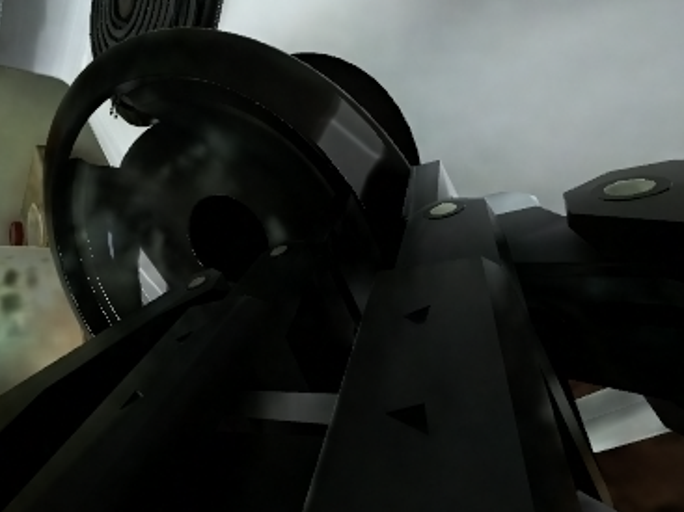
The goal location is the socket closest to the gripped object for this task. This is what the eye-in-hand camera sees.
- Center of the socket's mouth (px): (280, 186)
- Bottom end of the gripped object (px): (227, 238)
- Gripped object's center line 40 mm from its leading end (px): (176, 279)
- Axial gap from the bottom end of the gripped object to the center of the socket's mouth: 64.8 mm
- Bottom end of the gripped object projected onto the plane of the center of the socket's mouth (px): (303, 225)

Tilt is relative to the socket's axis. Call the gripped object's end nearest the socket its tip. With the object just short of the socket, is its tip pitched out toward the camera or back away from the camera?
Back away from the camera

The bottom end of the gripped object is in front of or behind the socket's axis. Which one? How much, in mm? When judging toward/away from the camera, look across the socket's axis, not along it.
In front, 14.3 mm

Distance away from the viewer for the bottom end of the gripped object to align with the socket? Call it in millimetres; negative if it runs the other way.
+14.3
